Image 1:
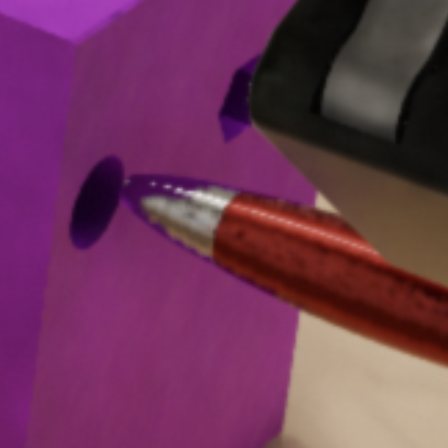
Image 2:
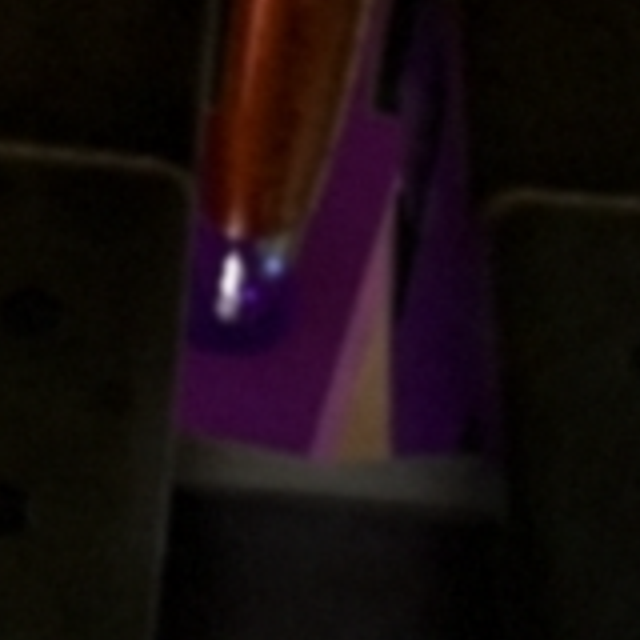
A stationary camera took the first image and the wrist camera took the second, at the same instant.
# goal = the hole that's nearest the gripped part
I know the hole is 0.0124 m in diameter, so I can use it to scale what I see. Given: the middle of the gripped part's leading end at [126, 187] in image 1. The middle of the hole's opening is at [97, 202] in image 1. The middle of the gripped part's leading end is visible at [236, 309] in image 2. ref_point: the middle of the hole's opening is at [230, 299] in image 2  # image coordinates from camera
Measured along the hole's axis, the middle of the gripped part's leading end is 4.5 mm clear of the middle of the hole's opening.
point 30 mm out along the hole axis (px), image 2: [265, 57]
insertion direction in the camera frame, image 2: [-0.06, 0.68, 0.73]
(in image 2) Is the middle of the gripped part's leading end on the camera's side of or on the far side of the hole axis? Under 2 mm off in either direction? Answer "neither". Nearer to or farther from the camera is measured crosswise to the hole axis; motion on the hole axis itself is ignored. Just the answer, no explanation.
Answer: camera's side
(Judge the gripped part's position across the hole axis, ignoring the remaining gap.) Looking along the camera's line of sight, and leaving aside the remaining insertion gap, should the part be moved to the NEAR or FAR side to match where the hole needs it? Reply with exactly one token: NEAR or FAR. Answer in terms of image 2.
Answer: FAR
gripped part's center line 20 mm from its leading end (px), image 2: [259, 152]
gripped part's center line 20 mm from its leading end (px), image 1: [266, 243]
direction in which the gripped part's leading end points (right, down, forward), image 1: [-0.84, -0.33, 0.43]
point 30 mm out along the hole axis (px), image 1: [306, 288]
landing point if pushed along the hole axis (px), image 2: [231, 342]
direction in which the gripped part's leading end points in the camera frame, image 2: [-0.06, 0.67, 0.74]
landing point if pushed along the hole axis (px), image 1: [95, 175]
